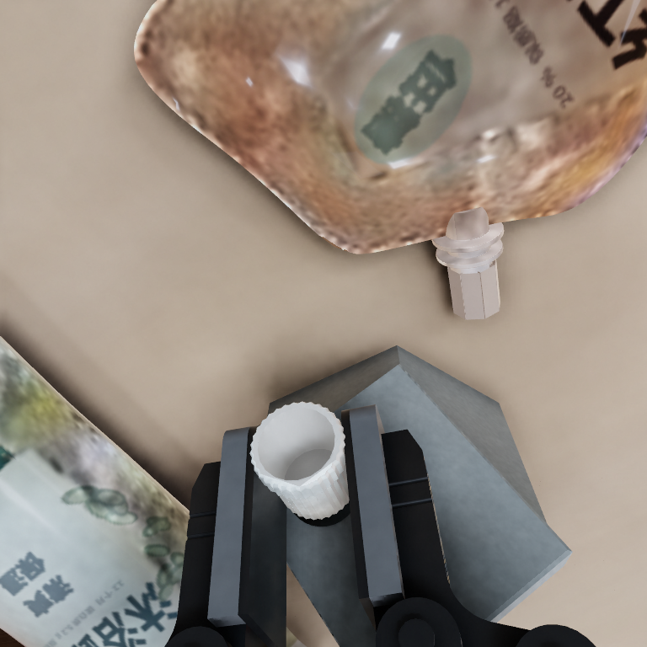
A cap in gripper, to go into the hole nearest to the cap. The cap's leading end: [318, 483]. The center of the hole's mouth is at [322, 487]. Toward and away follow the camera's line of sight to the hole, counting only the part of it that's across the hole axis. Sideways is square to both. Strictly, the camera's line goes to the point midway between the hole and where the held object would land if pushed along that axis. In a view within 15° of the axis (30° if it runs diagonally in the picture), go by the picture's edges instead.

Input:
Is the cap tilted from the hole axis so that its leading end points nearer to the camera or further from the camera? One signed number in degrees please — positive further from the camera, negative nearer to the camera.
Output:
-7
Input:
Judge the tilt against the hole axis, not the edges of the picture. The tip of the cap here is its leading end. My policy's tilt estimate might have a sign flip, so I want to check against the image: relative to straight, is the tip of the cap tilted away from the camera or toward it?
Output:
The tip is tilted toward the camera.
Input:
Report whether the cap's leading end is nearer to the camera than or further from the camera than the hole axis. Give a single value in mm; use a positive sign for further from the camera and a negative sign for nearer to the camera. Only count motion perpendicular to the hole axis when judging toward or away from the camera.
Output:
-4.6
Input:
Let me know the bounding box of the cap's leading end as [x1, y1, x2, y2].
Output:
[281, 447, 357, 522]
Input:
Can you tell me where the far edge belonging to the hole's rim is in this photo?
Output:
[304, 457]
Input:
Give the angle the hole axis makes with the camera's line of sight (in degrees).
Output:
20°
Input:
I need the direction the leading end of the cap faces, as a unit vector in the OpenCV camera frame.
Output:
[0.22, 0.60, 0.77]
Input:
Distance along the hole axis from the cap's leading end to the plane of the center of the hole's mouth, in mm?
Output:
15.6 mm
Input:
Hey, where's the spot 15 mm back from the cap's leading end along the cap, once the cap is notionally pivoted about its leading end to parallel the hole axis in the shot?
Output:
[303, 457]
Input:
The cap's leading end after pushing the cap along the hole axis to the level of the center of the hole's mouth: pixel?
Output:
[332, 505]
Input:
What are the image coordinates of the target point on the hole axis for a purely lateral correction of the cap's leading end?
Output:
[308, 464]
